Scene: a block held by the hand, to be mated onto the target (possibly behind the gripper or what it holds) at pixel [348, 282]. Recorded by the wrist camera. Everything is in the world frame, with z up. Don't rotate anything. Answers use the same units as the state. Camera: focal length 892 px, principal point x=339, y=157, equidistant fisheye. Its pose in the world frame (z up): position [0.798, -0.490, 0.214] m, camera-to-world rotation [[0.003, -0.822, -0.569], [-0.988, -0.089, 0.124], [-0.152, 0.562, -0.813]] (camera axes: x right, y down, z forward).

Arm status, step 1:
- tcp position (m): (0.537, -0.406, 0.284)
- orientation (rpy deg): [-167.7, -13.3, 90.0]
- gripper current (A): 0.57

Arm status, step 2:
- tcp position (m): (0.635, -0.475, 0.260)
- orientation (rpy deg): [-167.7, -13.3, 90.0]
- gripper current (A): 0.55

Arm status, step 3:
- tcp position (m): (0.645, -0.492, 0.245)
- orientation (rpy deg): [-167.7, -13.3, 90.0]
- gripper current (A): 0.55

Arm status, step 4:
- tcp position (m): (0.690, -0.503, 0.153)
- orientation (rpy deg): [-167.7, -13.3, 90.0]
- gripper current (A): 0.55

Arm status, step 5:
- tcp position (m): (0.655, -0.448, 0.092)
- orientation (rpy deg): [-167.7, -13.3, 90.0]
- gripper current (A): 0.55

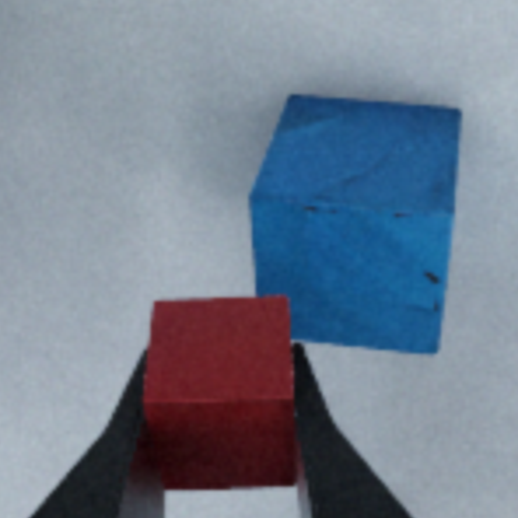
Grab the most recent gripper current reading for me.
0.55 A
